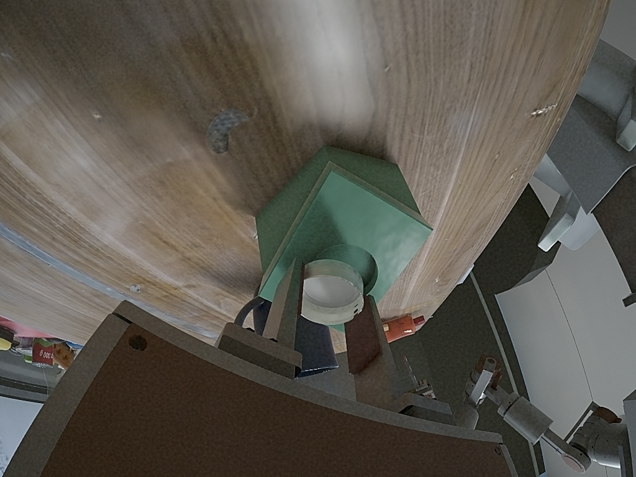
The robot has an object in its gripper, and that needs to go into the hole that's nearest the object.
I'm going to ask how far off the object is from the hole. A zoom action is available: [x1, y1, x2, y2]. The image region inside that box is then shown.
[270, 200, 420, 350]
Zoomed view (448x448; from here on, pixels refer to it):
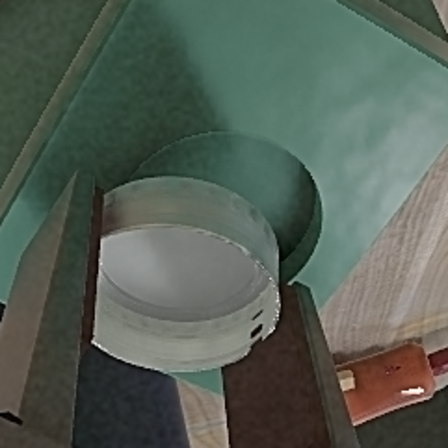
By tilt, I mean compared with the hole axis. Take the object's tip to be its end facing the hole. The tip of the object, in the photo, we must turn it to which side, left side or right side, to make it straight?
left
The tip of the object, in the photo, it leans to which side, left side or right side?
right
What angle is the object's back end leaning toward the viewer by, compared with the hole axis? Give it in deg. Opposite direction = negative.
-11
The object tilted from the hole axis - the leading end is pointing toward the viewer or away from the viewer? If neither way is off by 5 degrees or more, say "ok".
toward
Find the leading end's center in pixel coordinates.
(177, 251)
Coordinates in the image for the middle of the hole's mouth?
(219, 225)
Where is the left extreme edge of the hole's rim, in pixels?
(115, 236)
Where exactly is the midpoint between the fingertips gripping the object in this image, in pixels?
(167, 276)
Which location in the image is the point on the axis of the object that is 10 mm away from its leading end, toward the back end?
(172, 290)
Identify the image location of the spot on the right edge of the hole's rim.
(322, 213)
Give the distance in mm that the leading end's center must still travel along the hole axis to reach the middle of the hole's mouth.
8.6 mm
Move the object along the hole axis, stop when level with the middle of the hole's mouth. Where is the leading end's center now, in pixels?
(175, 227)
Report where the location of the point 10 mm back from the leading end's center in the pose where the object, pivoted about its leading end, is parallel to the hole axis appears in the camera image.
(179, 282)
